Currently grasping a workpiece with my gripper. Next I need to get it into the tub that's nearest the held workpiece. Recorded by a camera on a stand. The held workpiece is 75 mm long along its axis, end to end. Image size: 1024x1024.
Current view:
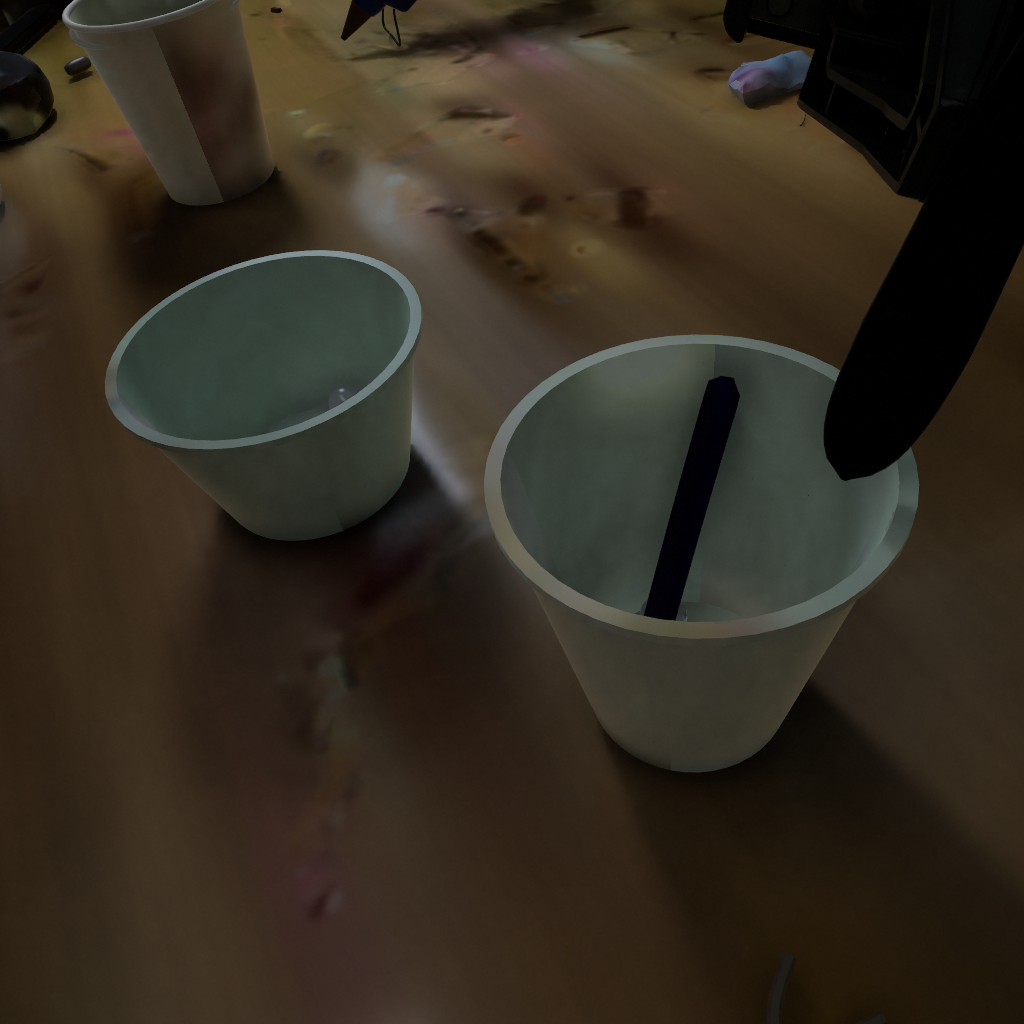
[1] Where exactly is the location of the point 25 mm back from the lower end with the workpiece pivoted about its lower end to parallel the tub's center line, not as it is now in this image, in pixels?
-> (870, 350)
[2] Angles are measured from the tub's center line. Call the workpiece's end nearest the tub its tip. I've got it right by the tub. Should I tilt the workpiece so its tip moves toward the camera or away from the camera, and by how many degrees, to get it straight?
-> Tip away from the camera, 11°
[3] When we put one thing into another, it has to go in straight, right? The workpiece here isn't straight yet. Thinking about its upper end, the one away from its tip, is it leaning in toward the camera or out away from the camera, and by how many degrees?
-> Out away from the camera, 11 degrees.
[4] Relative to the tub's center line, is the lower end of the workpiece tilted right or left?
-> Left
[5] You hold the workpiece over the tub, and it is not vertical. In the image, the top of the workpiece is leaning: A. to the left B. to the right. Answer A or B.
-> B
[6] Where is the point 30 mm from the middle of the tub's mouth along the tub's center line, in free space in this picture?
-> (695, 321)
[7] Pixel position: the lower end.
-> (846, 471)
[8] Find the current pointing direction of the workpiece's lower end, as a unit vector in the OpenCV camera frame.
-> [-0.15, 0.75, 0.65]
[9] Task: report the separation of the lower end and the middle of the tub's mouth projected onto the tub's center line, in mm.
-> 3
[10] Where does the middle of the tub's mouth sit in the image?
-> (691, 462)
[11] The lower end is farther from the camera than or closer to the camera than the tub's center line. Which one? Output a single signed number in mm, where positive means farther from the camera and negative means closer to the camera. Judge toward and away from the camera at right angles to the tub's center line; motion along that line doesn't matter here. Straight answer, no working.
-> -2
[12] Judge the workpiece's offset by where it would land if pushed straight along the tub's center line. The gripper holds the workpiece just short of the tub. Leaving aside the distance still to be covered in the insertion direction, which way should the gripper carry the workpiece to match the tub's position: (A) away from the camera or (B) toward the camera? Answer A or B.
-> A
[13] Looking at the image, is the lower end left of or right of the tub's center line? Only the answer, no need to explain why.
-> Right
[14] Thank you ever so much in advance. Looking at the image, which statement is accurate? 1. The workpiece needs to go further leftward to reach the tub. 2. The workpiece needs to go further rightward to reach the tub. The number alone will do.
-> 1
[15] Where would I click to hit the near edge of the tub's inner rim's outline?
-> (662, 620)
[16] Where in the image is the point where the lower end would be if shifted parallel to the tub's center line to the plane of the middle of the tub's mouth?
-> (843, 483)
